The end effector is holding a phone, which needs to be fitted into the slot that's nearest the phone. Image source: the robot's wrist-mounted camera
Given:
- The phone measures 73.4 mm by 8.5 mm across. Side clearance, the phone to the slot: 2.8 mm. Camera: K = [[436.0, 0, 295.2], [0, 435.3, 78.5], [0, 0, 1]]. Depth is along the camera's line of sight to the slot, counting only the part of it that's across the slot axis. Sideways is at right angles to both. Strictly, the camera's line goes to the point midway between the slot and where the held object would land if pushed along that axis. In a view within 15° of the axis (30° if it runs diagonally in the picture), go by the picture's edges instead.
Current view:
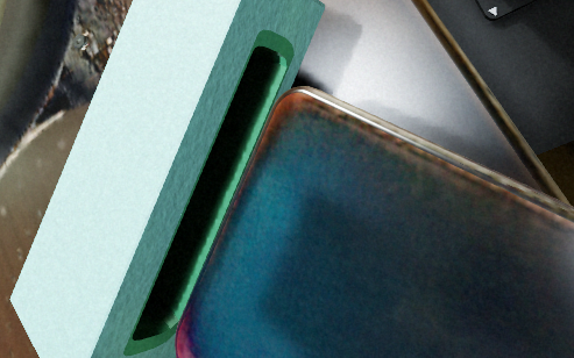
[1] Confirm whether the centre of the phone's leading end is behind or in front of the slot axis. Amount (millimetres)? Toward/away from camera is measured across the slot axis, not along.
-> 2.4 mm behind
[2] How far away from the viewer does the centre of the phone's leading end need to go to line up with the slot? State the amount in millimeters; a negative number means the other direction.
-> -2.4
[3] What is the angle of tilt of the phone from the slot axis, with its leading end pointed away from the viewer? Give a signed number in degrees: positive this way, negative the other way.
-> 0
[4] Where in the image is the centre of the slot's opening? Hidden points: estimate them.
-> [213, 195]
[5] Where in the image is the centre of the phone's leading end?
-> [233, 214]
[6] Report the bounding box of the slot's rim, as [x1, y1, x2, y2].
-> [129, 42, 291, 343]
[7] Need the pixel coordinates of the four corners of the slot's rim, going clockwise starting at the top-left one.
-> [256, 42], [291, 58], [175, 329], [129, 343]
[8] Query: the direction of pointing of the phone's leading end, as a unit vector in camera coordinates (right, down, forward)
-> [-0.72, -0.33, 0.61]
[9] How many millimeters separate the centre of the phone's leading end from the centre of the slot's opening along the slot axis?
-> 6.9 mm
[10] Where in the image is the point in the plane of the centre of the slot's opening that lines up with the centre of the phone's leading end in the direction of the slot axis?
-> [216, 200]
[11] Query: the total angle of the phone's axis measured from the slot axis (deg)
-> 0
